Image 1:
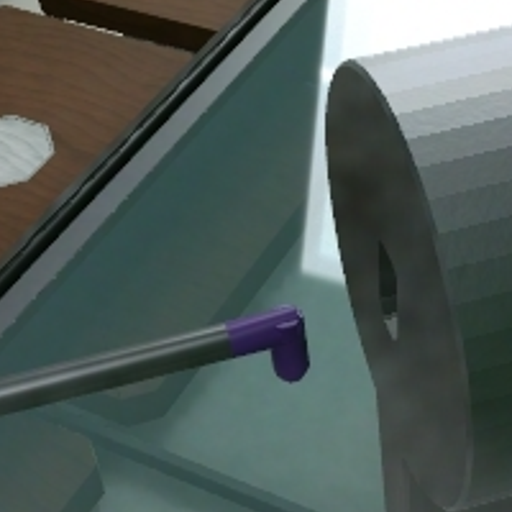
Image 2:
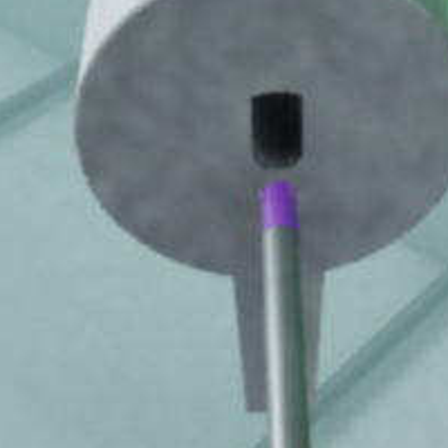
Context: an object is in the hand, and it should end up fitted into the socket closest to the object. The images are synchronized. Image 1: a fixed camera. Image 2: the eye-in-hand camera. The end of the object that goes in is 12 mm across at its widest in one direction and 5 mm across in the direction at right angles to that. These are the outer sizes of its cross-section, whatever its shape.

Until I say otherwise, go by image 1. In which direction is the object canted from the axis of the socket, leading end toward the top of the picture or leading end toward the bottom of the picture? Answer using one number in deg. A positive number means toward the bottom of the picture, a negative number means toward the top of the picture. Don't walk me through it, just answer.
+0.1
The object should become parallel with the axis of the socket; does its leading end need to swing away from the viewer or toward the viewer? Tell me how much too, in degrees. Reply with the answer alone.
Away, 0.8°
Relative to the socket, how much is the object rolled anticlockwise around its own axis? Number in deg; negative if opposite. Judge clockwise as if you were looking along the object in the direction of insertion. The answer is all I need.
+5.3
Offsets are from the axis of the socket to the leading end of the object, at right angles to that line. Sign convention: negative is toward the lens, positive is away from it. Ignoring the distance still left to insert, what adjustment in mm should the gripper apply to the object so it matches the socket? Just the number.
-4
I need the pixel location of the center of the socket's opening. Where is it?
[388, 292]
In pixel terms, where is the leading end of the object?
[305, 340]
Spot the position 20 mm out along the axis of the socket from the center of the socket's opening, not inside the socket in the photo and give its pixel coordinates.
[247, 327]
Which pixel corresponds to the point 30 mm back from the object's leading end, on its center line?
[93, 393]
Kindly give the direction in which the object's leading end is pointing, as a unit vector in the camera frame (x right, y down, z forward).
[0.96, -0.25, 0.12]
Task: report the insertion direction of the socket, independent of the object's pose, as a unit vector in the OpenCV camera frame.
[0.96, -0.25, 0.13]
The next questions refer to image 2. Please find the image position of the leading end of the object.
[280, 209]
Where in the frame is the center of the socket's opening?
[277, 131]
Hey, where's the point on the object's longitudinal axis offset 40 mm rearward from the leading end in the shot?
[290, 418]
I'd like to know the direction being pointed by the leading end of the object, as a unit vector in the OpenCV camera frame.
[-0.11, -0.49, 0.86]
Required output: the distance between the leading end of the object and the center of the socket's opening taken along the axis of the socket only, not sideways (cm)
1.2 cm
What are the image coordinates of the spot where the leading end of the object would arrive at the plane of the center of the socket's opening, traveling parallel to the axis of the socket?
[277, 158]
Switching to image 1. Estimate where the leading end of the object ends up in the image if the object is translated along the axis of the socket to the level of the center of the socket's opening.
[388, 319]
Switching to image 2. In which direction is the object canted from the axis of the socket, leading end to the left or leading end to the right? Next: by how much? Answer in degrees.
Right, 0.6°
